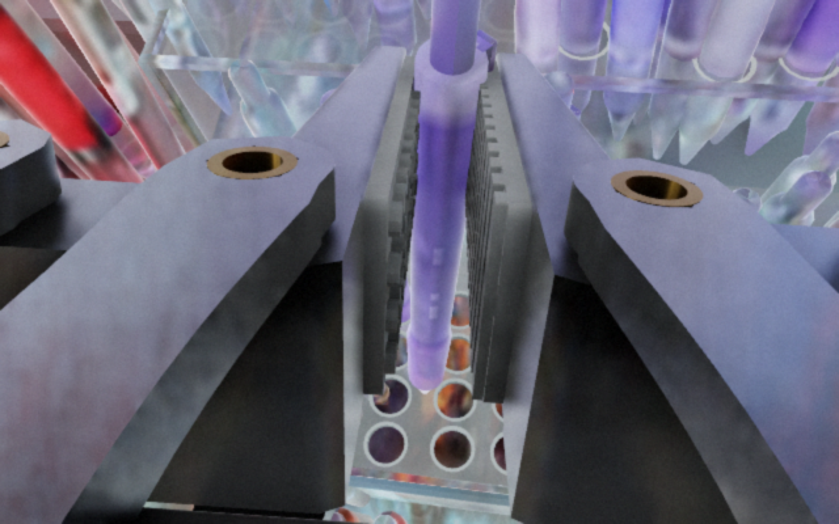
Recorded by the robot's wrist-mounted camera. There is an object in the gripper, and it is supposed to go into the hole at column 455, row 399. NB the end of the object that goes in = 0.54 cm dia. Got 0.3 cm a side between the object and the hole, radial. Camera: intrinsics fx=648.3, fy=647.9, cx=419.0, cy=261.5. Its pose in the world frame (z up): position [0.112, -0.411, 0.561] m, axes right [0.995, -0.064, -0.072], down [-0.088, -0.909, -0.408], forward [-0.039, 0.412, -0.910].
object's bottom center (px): [424, 391]
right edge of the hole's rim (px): [473, 399]
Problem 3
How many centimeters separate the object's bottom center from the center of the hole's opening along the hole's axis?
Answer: Hard to tell from nearly end-on: roughly 0.00 to 0.70 cm. A look from the side would settle it.
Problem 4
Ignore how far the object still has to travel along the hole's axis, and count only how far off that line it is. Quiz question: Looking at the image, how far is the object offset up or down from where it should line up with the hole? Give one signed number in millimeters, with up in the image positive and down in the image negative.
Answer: +1.6 mm
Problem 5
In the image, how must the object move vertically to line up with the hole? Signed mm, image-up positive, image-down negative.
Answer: -1.6 mm
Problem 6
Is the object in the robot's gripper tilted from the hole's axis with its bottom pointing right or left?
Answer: left
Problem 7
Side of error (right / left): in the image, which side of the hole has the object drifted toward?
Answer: Left
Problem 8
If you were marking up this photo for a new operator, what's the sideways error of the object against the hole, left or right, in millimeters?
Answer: Left, 9.3 mm
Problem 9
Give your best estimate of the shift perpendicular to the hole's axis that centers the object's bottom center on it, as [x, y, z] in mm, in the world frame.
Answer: [9.2, -2.2, 0.0]
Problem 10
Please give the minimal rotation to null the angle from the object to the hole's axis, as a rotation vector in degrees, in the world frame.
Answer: [6, -6, 0]
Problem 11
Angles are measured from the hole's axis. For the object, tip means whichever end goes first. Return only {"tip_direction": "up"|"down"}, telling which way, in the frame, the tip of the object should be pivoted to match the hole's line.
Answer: {"tip_direction": "up"}
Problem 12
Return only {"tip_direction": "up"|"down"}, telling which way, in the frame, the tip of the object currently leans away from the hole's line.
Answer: {"tip_direction": "down"}
